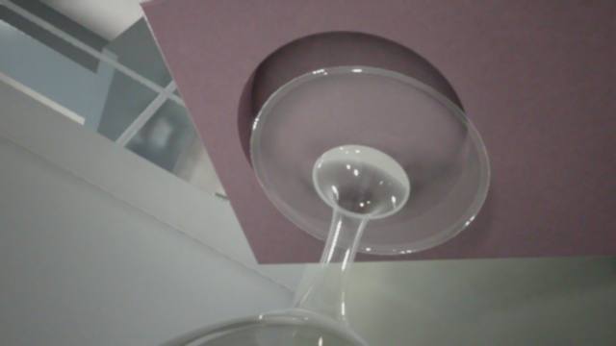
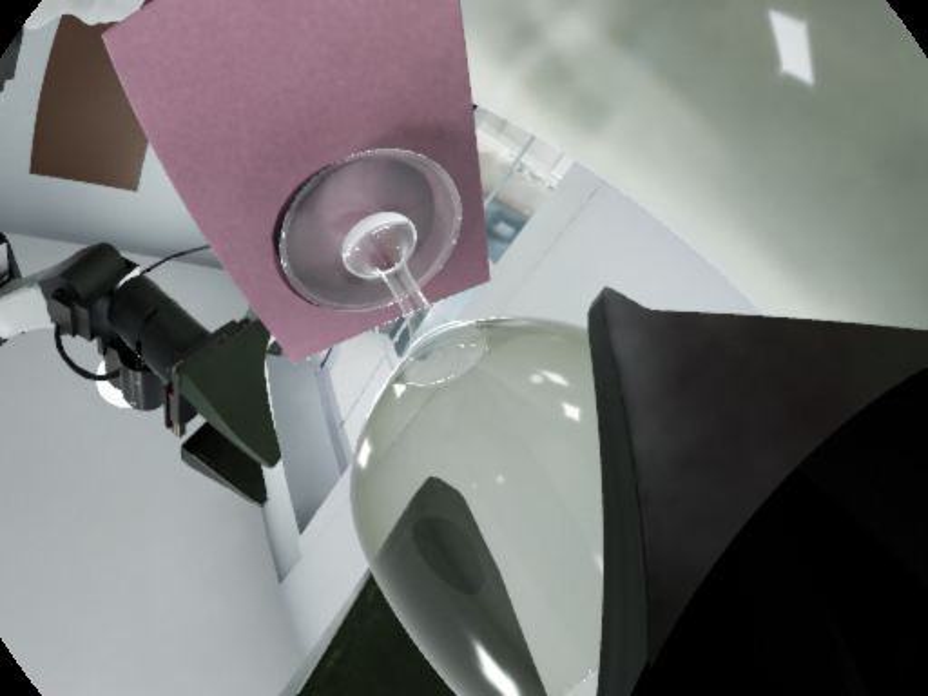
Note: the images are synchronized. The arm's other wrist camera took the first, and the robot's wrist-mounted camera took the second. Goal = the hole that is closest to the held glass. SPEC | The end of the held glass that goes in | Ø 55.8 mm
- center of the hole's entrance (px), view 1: [347, 142]
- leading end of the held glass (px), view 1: [364, 169]
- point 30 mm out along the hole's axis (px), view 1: [322, 224]
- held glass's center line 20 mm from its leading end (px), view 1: [346, 230]
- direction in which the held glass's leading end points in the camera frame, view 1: [0.27, -0.64, 0.72]
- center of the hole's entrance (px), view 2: [362, 241]
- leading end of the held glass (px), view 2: [374, 237]
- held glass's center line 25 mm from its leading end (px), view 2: [405, 289]
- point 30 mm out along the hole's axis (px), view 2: [387, 300]
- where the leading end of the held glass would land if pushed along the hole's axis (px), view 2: [369, 226]
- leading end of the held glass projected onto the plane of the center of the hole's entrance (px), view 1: [368, 152]
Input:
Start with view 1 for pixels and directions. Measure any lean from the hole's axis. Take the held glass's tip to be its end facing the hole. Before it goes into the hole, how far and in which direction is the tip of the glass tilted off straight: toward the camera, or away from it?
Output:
4° toward the camera
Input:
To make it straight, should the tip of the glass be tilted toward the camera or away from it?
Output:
The tip should be tilted 4° away from the camera.
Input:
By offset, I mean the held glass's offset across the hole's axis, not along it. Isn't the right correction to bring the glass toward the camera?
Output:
Yes
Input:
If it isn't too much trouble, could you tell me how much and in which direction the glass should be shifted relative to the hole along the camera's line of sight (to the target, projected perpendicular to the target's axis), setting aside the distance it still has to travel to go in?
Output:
1.4 mm toward the camera
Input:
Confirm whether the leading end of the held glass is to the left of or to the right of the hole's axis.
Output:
right
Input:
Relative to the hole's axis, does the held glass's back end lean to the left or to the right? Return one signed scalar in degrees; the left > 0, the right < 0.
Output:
1
